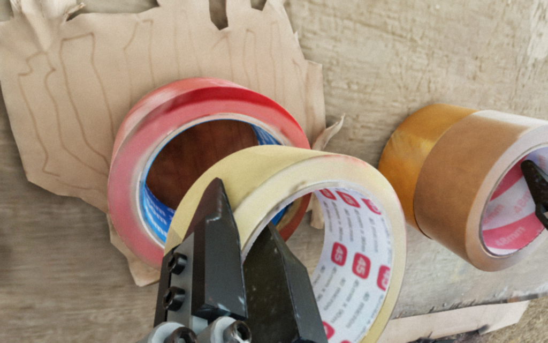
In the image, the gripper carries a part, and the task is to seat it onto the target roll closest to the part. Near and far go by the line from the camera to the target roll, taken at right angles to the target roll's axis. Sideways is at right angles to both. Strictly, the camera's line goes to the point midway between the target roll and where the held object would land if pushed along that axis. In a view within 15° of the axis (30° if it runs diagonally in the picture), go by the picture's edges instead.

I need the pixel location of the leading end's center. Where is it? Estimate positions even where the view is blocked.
[265, 244]
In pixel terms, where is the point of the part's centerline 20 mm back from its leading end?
[287, 259]
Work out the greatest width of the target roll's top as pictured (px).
212
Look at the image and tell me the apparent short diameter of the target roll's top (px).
186
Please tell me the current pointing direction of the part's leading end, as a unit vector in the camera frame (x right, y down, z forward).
[-0.51, -0.14, 0.85]
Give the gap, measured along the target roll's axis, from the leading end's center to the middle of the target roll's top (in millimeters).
13.2
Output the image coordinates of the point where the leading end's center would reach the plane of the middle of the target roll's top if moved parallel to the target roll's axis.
[257, 231]
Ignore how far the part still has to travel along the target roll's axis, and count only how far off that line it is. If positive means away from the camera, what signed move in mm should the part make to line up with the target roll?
-30.9 mm
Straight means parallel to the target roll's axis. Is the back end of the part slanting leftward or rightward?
It slants rightward.
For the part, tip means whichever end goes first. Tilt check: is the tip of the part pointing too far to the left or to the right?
left
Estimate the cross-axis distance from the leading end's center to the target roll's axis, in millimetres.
31.2
